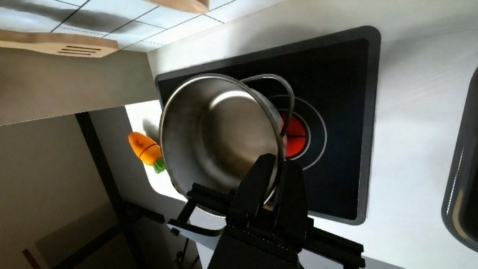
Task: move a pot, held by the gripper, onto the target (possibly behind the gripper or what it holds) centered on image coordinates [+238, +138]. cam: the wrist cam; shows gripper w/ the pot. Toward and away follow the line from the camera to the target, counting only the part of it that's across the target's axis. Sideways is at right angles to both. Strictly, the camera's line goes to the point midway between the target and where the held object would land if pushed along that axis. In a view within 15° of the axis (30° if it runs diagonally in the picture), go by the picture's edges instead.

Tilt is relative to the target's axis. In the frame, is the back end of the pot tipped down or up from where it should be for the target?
up

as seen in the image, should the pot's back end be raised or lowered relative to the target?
it should be lowered.

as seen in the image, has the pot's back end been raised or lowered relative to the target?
it's been raised.

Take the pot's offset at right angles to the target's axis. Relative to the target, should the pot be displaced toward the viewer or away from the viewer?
Away from the viewer

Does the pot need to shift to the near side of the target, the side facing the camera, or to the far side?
far

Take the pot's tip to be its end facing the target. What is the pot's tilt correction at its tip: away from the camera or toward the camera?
The tip needs 6° toward the camera.
